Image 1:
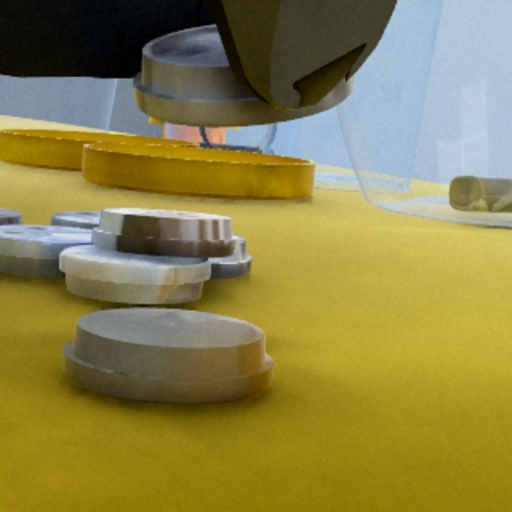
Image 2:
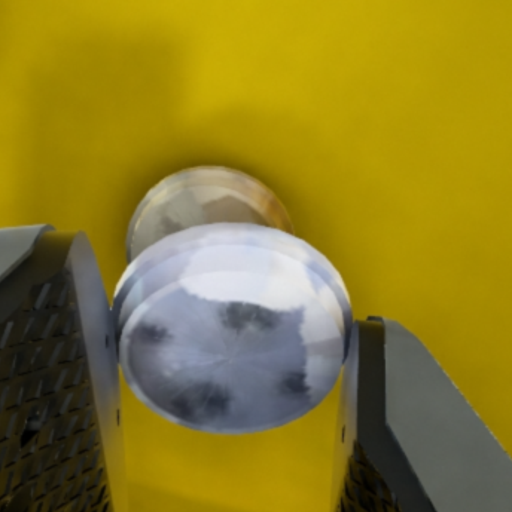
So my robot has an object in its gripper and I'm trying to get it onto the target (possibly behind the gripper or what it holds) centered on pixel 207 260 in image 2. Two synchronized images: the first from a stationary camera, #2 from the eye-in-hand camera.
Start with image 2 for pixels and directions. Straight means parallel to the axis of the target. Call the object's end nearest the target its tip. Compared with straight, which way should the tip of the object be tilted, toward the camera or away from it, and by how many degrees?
Away from the camera, 16°
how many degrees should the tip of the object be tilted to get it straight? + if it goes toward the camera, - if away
-16°
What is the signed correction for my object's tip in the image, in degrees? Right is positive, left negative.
7°
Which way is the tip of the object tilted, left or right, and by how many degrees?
Left, 7 degrees
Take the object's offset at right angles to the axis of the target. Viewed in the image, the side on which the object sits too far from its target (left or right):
Right
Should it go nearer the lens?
No
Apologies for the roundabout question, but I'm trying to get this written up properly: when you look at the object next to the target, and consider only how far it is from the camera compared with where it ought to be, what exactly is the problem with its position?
It's too close to the camera
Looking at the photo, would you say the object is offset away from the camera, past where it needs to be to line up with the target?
No
